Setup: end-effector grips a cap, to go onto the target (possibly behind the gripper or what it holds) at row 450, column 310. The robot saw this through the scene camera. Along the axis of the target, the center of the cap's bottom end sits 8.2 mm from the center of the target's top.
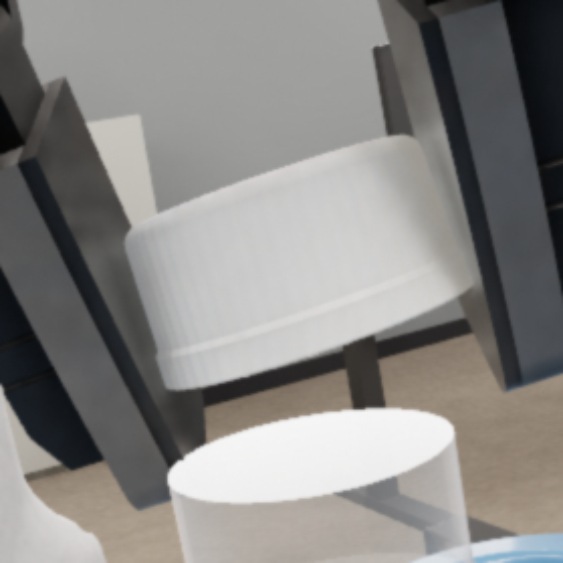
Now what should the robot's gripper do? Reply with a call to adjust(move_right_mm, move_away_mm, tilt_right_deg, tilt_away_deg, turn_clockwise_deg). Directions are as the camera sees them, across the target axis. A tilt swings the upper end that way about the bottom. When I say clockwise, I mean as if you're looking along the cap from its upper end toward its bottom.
adjust(-2.6, -10.3, 9, -4, 0)
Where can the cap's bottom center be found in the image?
[319, 333]
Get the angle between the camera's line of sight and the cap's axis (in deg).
84.2
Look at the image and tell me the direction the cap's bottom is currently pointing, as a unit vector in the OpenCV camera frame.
[0.32, 0.94, 0.10]
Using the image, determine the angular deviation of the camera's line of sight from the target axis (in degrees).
74.1
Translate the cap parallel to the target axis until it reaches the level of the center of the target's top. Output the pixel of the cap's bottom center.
[334, 416]
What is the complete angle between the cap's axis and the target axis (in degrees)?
10.0
